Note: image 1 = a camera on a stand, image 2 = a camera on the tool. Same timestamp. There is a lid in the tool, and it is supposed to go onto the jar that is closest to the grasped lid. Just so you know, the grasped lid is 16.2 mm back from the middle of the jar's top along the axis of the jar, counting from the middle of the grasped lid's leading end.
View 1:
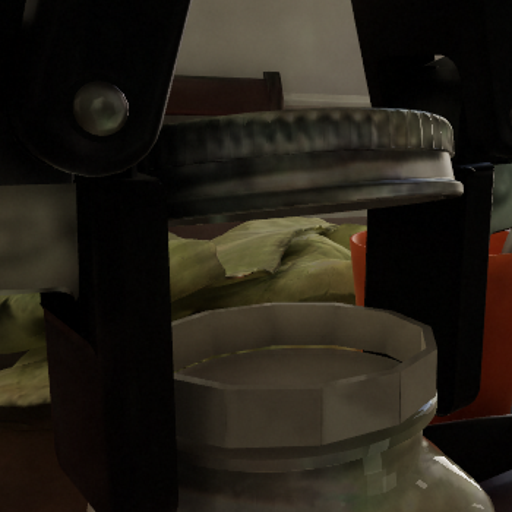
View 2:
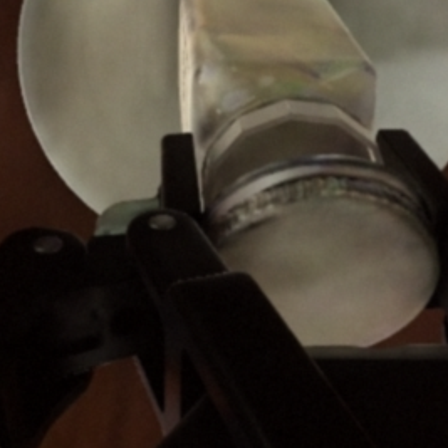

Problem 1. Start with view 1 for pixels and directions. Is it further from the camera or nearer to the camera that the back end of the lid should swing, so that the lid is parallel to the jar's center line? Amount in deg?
nearer, 9°
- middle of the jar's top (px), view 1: [291, 337]
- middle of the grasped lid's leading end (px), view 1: [291, 214]
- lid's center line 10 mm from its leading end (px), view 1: [283, 136]
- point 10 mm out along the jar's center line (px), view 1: [291, 262]
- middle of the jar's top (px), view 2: [296, 197]
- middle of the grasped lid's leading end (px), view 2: [309, 244]
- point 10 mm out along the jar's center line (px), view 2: [305, 224]
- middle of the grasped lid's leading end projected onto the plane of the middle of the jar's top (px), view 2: [295, 199]
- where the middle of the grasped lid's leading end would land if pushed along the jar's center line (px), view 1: [291, 336]
